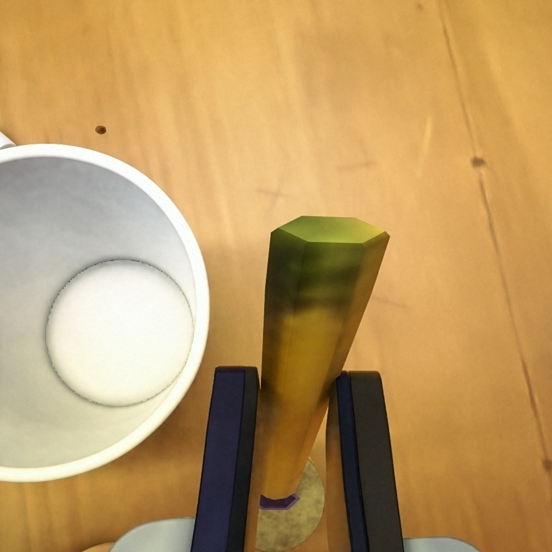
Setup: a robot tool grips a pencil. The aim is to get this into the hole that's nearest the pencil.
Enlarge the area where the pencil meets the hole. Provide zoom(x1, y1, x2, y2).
zoom(220, 432, 340, 552)
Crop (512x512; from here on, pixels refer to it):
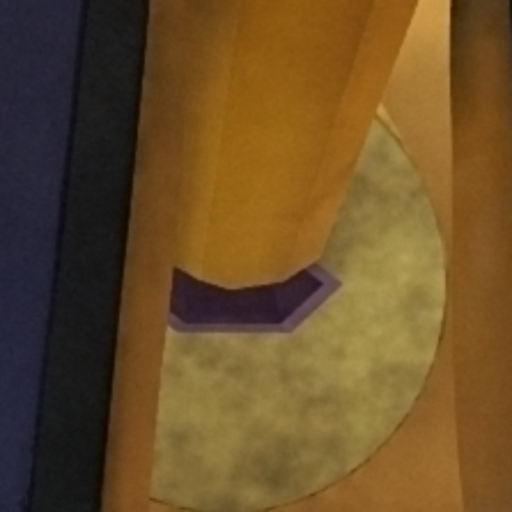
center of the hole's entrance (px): [228, 283]
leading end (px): [230, 287]
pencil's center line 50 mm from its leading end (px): [255, 170]
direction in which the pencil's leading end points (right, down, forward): [-0.03, 0.45, 0.89]
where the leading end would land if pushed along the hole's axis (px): [230, 286]
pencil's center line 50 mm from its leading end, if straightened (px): [246, 445]

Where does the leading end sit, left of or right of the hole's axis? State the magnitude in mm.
right, 0.2 mm

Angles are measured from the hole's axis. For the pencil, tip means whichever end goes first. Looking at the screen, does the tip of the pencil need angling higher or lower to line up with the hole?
Higher

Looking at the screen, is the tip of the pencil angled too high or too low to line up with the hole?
Too low

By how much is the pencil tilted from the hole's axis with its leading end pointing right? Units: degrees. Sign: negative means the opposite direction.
-1
